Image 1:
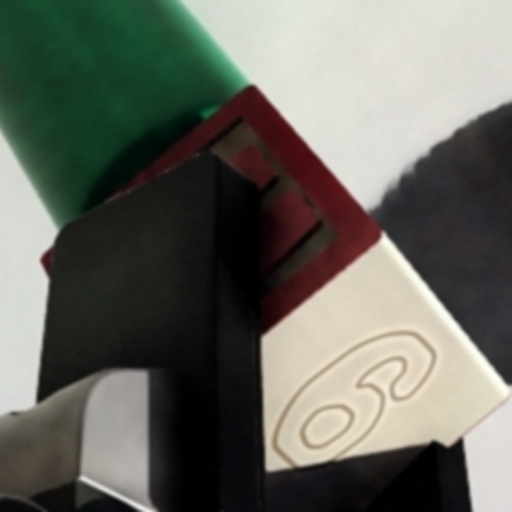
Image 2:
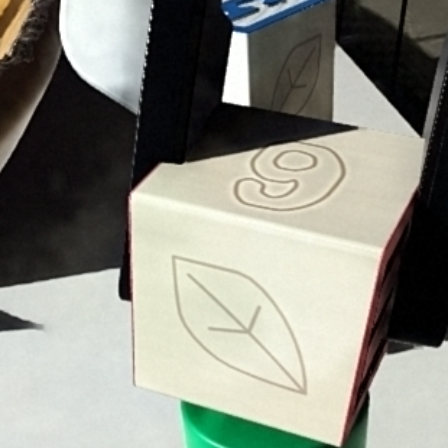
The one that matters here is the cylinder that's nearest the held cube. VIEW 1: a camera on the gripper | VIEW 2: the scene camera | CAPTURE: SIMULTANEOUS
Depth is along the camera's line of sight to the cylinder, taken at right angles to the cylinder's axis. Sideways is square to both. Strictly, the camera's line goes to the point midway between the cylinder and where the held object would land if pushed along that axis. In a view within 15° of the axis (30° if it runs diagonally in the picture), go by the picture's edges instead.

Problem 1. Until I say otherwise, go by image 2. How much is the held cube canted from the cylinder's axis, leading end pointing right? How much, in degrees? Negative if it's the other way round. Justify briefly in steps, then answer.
Leading end at (269,357)
30 mm back along its center line: (293,165)
If it were straight, that would be at (266,159)
The difference has a component of 27.4 px right
At about 8.2 px/mm, that's 27.4 / 8.2 = 3.3 mm
Its back end leans asin(3.3 / 30) = 6° that way, so its leading end points left
=> -6
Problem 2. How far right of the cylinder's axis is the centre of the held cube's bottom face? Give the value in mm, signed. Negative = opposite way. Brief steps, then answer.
Leading end at (269,357), cylinder at (274,391)
Gap along the axis ≈ 6.2 mm
Pushed straight on, it lands at (270,391)
Its miss has a component of 3.4 px left
Scale that way ≈ 6.63 px/mm
Offset = 3.4 / 6.63 = 0.5 mm
=> -0.5
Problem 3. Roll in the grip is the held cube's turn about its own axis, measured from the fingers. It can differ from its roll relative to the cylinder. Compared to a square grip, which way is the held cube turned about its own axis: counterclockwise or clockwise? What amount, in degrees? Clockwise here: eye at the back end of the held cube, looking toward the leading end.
clockwise, 10°
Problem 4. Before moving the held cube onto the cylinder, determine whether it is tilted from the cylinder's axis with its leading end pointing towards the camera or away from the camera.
away
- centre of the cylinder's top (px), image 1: (192,208)
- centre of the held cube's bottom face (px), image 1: (217,244)
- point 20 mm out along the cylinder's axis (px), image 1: (270,324)
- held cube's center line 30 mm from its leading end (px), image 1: (334,417)
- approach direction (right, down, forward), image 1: [-0.45, -0.56, 0.70]
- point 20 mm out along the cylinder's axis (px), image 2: (272,275)
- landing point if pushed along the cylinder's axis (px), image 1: (195,211)
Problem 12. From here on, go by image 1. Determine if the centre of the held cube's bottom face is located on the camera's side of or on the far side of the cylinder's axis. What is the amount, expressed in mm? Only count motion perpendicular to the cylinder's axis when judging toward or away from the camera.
far side, 0.5 mm
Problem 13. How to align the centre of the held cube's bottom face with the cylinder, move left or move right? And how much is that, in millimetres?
left, 0.1 mm
